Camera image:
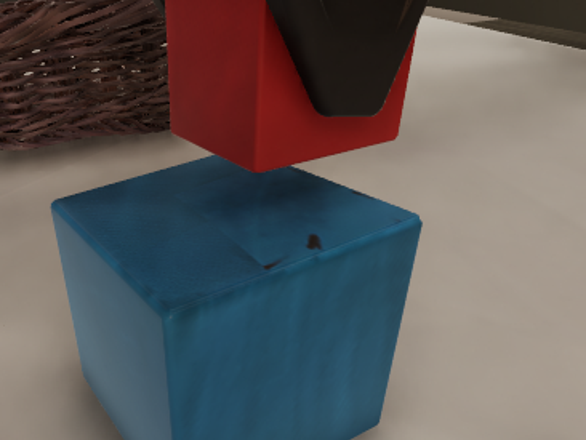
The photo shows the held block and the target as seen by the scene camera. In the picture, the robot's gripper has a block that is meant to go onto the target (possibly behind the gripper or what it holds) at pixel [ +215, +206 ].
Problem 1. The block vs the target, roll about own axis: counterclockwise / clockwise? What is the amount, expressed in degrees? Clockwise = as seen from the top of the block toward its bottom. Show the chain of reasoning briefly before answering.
Across its bottom, its midline runs from (206, 152) to (339, 123)
Matched to the target, that would run from (208, 153) to (337, 122)
So it's rolled about 2° clockwise
=> Clockwise, 2°

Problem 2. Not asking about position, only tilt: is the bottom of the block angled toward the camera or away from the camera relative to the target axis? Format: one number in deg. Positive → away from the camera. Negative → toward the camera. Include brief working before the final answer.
Bottom at (276, 137)
10 mm back along its center line: (280, 80)
If it were straight, that would be at (278, 81)
The difference has a component of 0.3 px away from the camera
At about 1.31 px/mm, that's 0.3 / 1.31 = 0.2 mm
Its top leans asin(0.2 / 10) = 1° that way, so its bottom points toward the camera
=> -1

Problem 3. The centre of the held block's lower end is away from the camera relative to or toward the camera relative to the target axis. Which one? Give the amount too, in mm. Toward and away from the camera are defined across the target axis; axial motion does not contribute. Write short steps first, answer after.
Bottom at (276, 137), target at (215, 206)
Gap along the axis ≈ 9.7 mm
Pushed straight on, it lands at (274, 186)
Its miss has a component of 18.7 px away from the camera
Scale that way ≈ 2.13 px/mm
Offset = 18.7 / 2.13 = 8.8 mm
=> Away, 8.8 mm
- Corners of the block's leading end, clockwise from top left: (169, 134), (291, 109), (399, 140), (255, 175)
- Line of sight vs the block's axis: 74°
